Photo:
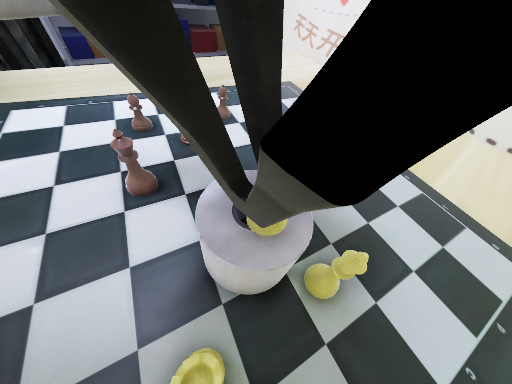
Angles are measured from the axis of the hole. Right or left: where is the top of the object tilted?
left

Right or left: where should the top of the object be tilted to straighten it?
right

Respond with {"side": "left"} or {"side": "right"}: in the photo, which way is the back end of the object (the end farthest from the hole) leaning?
{"side": "left"}

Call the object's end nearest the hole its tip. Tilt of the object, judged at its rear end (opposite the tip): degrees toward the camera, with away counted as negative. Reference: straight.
5°

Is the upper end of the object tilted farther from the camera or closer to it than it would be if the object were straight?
closer

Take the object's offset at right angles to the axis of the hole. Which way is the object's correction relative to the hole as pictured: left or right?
Left

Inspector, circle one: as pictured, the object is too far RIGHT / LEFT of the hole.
Right

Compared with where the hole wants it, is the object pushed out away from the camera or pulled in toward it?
Pulled in

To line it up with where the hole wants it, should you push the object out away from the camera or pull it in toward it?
Push out
